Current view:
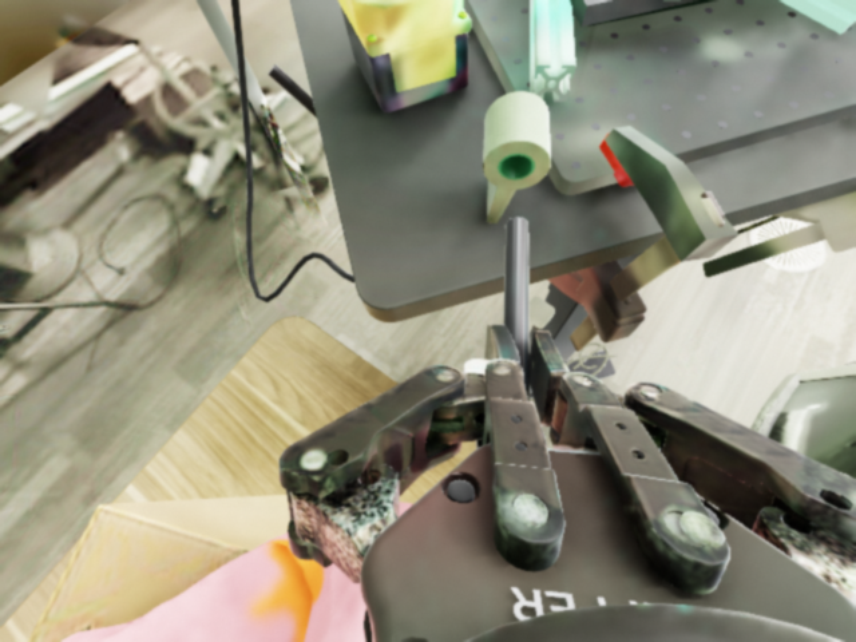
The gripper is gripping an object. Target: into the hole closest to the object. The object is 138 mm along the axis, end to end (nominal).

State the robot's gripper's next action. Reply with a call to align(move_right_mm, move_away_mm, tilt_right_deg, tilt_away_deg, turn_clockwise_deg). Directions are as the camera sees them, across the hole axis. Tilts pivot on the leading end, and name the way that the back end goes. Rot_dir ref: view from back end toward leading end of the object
align(-0.2, 0.4, 0, 1, 0)
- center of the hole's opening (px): [516, 167]
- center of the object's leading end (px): [516, 222]
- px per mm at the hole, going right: 1.9
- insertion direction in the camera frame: [0.08, -0.92, 0.38]
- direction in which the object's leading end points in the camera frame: [0.09, -0.91, 0.39]
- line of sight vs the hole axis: 47°
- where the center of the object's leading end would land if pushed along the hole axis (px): [516, 166]
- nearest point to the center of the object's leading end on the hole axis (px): [516, 222]
